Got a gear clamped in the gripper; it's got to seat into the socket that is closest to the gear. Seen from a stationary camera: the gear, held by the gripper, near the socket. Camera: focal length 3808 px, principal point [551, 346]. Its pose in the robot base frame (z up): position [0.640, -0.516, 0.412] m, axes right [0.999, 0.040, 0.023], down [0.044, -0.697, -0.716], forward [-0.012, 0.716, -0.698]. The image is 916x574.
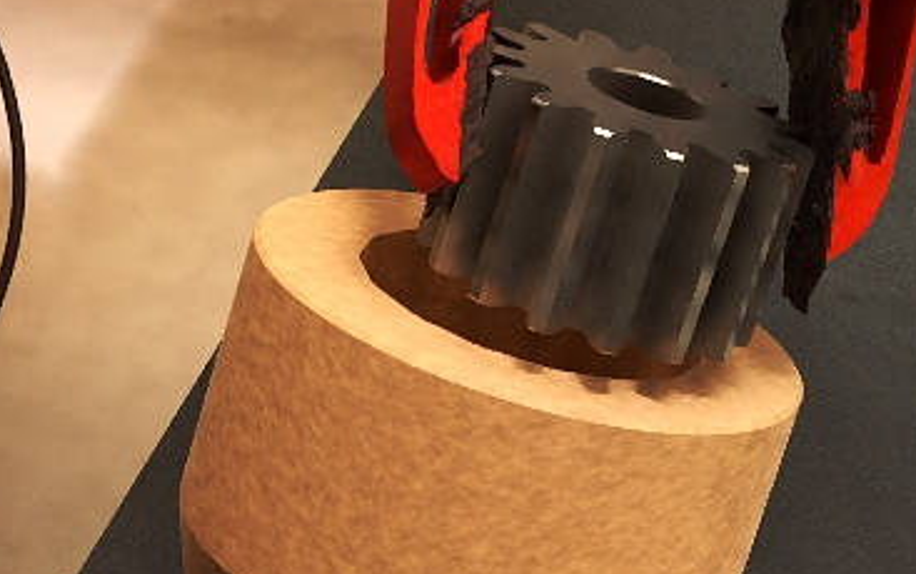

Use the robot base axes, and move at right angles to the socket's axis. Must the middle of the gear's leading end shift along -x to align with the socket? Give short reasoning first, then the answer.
Move right ≈ -5.4 mm, along [0.97, -0.17, -0.20]
Move to the far side ≈ 6.7 mm, along [0.07, 0.90, -0.44]
x: -5.4 × 0.97 + 6.7 × 0.07 = -4.8 mm
Answer: yes
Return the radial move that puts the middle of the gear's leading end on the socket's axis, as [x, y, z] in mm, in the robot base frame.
[-4.7, 6.9, -1.9]
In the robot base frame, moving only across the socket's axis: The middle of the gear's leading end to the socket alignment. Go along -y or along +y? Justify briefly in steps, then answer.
Move right ≈ -5.4 mm, along [0.97, -0.17, -0.20]
Move to the far side ≈ 6.7 mm, along [0.07, 0.90, -0.44]
y: -5.4 × -0.17 + 6.7 × 0.9 = 6.9 mm
Answer: +y
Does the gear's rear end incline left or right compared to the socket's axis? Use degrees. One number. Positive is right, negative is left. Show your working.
Leading end at [583, 286]
20 mm back along its center line: [633, 136]
If it were straight, that would be at [631, 134]
The difference has a component of 2.4 px right
At about 8.37 px/mm, that's 2.4 / 8.37 = 0.3 mm
Its rear end leans asin(0.3 / 20) = 1° that way, so its leading end points left
Answer: 1
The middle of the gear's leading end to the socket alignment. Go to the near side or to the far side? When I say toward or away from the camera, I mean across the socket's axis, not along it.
far side
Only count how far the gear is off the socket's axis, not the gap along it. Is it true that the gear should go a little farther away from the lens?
Yes
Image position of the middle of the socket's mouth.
[531, 302]
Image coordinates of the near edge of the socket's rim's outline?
[513, 357]
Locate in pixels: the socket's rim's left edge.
[361, 248]
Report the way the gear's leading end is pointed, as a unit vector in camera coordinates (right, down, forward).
[-0.30, 0.89, 0.34]
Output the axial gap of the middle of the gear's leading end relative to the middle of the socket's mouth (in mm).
6.1 mm
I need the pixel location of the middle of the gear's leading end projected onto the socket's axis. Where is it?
[546, 257]
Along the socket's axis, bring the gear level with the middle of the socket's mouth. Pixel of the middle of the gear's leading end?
[568, 332]
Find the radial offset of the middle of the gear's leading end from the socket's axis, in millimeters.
8.6 mm
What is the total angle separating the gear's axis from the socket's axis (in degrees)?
1°
